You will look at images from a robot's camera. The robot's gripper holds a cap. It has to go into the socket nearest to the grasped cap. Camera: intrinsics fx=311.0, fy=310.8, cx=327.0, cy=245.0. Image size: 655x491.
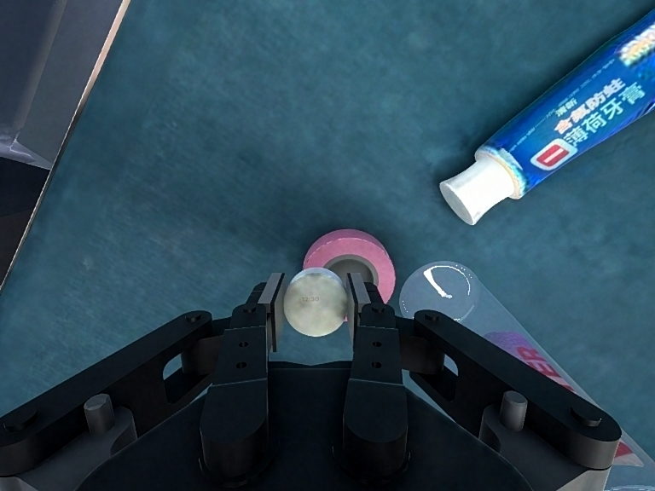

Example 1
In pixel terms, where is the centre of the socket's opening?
(348, 282)

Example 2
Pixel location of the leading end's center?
(316, 296)

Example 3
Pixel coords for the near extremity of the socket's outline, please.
(347, 259)

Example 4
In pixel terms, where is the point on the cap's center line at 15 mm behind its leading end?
(315, 304)

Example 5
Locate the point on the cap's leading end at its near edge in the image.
(314, 267)

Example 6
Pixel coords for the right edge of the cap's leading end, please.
(346, 294)

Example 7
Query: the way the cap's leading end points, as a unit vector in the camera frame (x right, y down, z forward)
[-0.01, -0.09, 1.00]

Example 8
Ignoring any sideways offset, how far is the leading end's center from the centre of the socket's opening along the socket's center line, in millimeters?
38 mm

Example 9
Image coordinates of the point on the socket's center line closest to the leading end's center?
(353, 314)

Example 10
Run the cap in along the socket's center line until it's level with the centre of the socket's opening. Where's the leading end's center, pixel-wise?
(318, 266)

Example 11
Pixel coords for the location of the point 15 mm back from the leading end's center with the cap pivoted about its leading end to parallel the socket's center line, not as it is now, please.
(315, 312)

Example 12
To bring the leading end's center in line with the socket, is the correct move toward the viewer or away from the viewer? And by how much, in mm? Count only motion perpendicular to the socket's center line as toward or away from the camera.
Away, 13 mm

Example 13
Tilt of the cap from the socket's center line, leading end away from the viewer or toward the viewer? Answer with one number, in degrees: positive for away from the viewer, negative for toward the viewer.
16.0

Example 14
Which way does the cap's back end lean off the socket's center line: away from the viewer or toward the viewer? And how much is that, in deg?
Toward, 16.0°
